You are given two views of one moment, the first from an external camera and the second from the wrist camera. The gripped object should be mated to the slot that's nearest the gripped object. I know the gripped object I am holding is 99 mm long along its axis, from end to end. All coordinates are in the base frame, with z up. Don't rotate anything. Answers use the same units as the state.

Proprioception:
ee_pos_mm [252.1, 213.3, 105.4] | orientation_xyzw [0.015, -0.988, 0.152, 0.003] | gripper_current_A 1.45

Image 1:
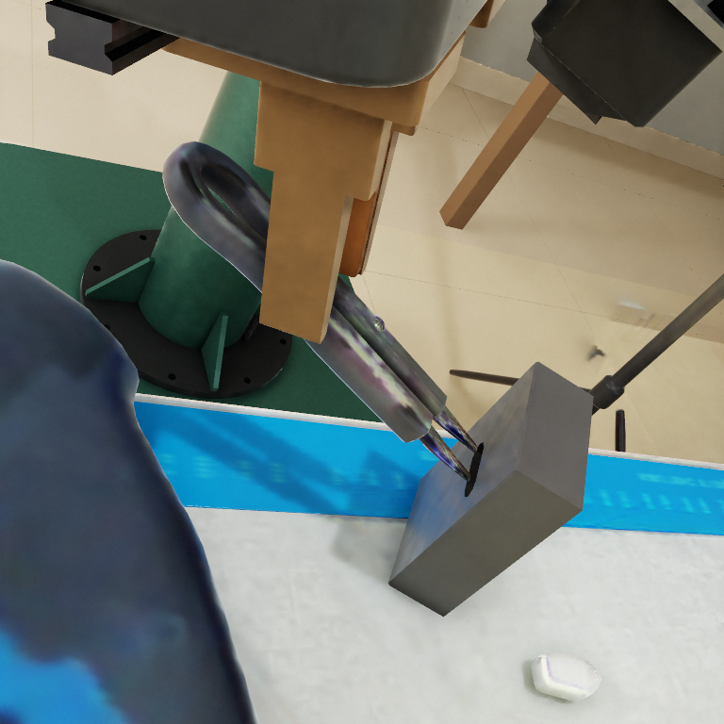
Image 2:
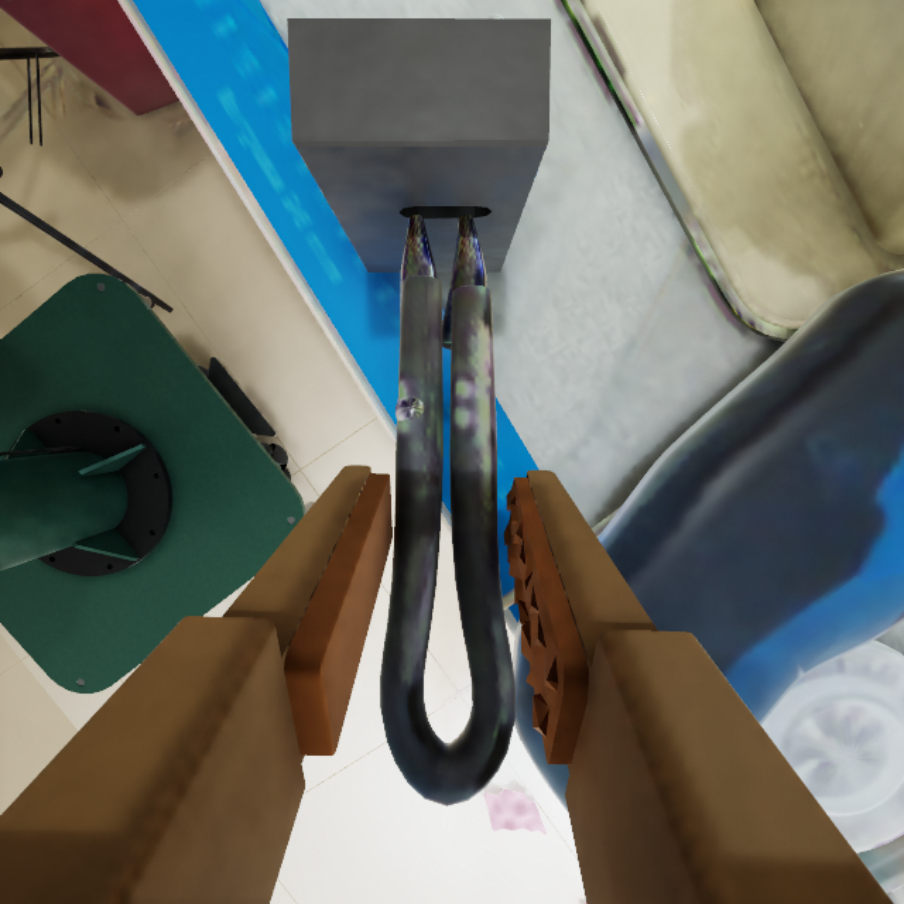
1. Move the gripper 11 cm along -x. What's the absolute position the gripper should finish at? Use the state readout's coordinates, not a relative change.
[142.1, 213.3, 105.4]
